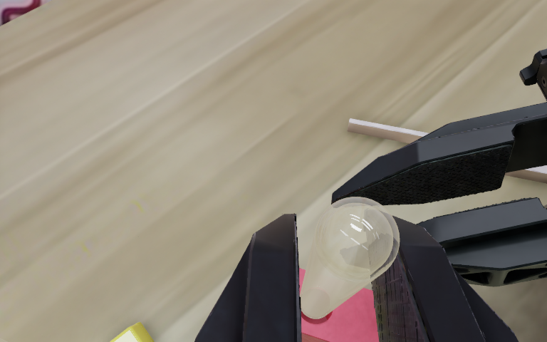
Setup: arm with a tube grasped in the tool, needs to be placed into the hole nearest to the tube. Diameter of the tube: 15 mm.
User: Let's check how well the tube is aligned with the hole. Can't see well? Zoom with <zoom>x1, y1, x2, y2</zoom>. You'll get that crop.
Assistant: <zoom>240, 222, 360, 342</zoom>
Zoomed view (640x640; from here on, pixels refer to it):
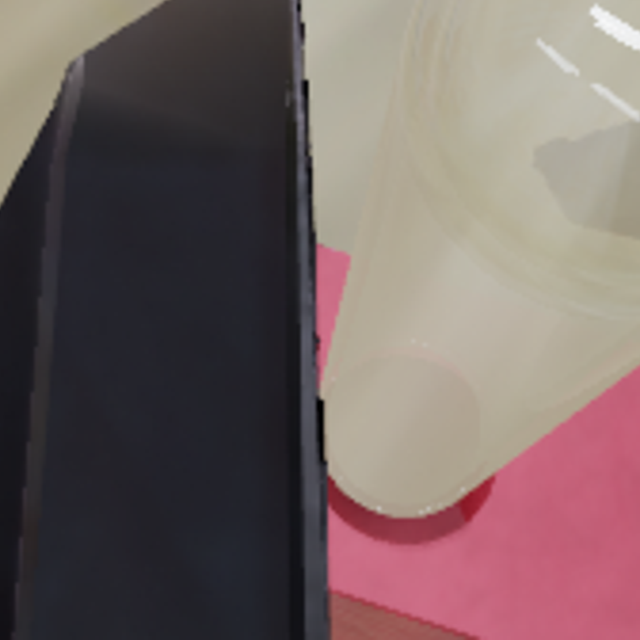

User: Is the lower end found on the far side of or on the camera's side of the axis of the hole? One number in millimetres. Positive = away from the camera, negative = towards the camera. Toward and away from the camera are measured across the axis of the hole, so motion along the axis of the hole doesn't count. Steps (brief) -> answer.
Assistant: Lower end at x=403, y=424, hole at x=403, y=448
Gap along the axis ≈ 4.4 mm
Pushed straight in, it lands at x=400, y=440
Its miss has a component of 6.7 px away from the camera
Scale that way ≈ 11.5 px/mm
Offset = 6.7 / 11.5 = 0.6 mm
So: 0.6

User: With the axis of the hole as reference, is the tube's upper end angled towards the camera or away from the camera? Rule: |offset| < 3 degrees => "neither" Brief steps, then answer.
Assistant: If it were straight, the tube would be seen about 18° from end-on
It's seen about 5° from end-on
Its upper end leans 18 - 5 = 13° towards the camera, so its lower end points away from the camera
So: towards
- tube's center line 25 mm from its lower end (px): x=419, y=400
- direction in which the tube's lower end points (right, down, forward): [0.04, 0.33, 0.94]
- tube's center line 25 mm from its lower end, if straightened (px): x=425, y=322
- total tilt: 13 degrees
